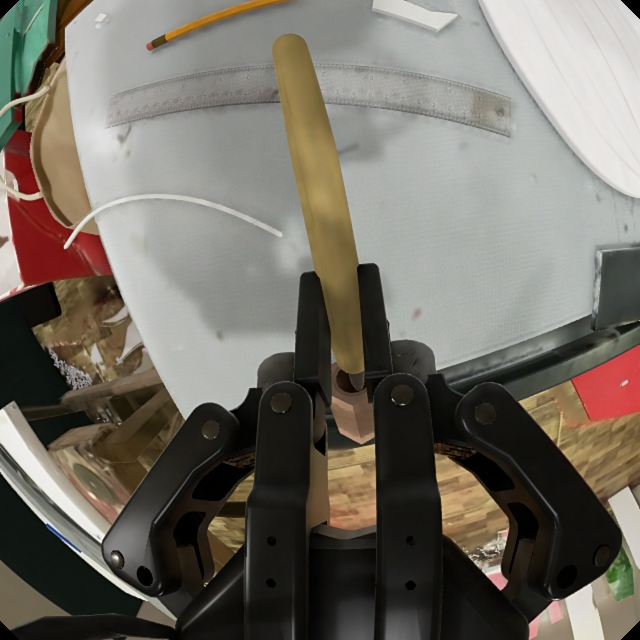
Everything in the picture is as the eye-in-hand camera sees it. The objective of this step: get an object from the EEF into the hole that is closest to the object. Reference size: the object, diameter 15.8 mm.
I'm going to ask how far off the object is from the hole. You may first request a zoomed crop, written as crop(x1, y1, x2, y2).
crop(280, 300, 450, 470)
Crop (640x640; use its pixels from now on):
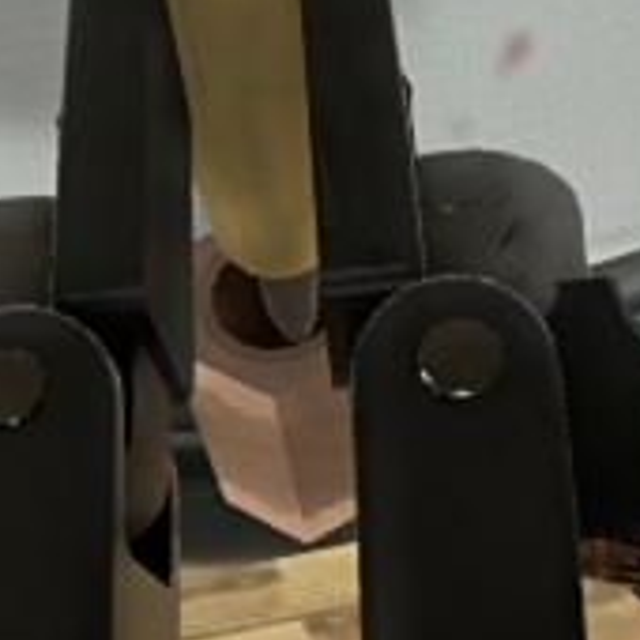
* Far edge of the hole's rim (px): (265,239)
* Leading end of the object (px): (296,330)
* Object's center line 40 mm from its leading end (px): (254,89)
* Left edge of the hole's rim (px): (210,305)
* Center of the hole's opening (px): (275,292)
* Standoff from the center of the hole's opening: 4 mm
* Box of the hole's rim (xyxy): [211, 238, 341, 350]
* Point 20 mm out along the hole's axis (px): (256,199)
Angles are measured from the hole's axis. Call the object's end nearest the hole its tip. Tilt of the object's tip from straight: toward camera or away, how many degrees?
Toward, 5°
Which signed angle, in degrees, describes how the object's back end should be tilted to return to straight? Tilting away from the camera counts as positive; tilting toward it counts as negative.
-5°
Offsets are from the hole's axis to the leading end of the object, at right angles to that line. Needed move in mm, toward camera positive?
-8 mm
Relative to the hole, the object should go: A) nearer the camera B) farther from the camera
B
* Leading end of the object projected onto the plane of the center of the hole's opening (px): (299,344)
